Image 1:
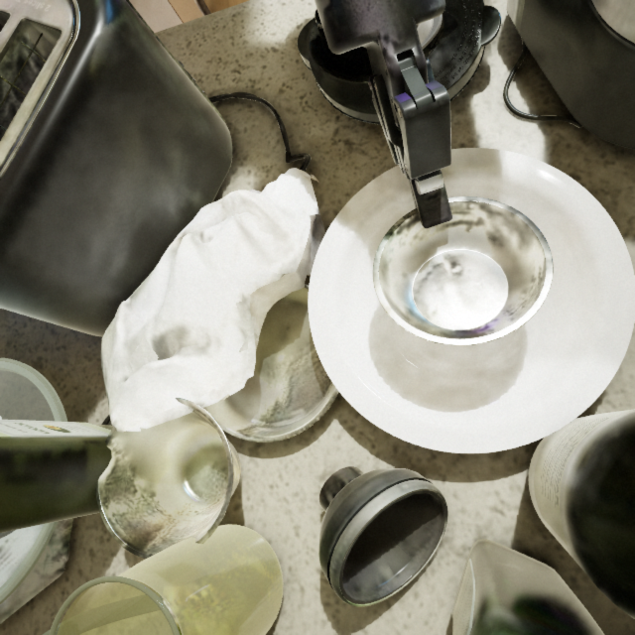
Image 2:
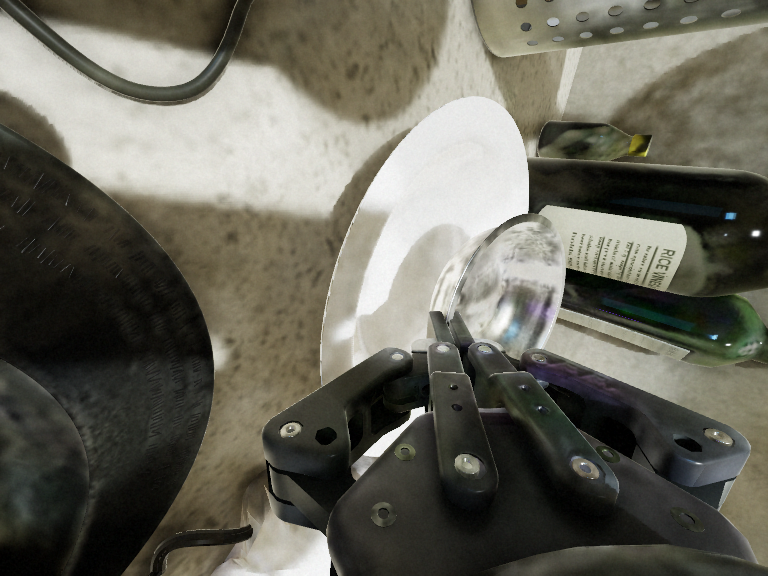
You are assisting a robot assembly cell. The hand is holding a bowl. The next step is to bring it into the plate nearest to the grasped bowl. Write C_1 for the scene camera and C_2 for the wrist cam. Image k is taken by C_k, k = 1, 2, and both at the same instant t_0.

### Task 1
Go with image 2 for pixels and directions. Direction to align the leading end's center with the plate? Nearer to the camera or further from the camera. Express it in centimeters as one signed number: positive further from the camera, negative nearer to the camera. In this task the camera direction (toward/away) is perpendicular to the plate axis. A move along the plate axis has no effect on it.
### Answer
-0.08

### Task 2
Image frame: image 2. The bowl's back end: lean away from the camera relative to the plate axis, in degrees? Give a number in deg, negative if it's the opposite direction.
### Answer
-14
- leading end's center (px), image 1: (459, 288)
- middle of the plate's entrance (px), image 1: (458, 291)
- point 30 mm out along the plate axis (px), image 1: (458, 279)
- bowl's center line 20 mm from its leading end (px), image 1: (459, 274)
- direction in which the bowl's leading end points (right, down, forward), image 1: [0.24, 0.45, 0.86]
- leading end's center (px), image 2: (470, 298)
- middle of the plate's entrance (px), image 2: (457, 294)
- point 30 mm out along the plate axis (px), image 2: (500, 309)
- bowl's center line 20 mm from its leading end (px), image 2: (496, 308)
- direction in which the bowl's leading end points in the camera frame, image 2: [-0.58, -0.26, 0.77]
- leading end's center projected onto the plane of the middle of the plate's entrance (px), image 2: (458, 294)
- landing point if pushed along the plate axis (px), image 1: (459, 292)

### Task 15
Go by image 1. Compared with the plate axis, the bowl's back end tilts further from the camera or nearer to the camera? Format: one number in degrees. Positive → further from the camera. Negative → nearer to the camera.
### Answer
14
